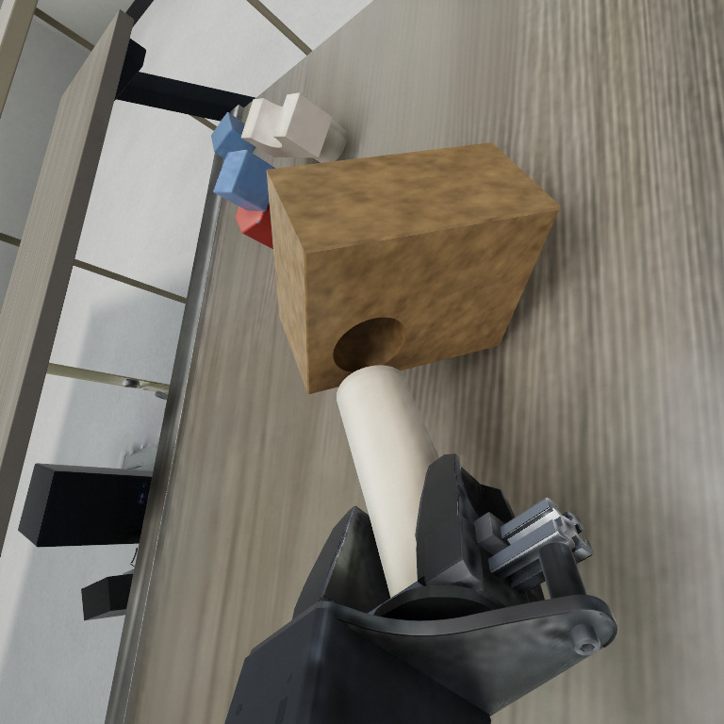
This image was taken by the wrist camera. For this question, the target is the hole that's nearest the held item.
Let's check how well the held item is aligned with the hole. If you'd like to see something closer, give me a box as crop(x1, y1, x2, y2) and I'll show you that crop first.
crop(220, 300, 560, 640)
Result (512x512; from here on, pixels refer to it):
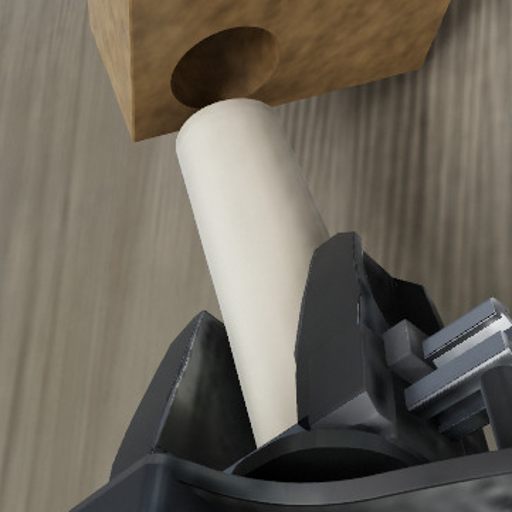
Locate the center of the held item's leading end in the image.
[228, 135]
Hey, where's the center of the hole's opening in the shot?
[226, 69]
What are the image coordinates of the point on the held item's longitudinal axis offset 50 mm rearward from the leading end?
[283, 296]
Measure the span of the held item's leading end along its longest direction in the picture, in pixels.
108 px
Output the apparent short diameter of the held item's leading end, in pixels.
70 px
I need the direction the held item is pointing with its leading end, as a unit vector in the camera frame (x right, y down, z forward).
[-0.24, -0.68, 0.69]
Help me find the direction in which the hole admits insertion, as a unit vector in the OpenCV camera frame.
[-0.35, -0.74, 0.58]
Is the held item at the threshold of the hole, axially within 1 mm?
no
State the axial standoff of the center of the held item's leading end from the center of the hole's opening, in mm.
12.8 mm
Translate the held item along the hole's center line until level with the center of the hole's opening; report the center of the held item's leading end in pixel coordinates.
[211, 100]
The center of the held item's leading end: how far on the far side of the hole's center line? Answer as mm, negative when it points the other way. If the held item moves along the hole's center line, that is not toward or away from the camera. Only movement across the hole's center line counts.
10.2
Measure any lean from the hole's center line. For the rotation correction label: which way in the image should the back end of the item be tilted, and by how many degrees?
Right, 4°
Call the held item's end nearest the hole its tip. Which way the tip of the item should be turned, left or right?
It should be turned to the left.
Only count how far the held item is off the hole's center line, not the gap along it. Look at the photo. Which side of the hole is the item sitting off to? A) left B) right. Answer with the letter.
A
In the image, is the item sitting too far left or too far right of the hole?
Left
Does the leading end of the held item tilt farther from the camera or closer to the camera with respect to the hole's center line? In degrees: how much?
farther, 9°
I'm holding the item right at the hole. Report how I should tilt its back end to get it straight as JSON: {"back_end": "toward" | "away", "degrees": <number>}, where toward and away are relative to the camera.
{"back_end": "away", "degrees": 9}
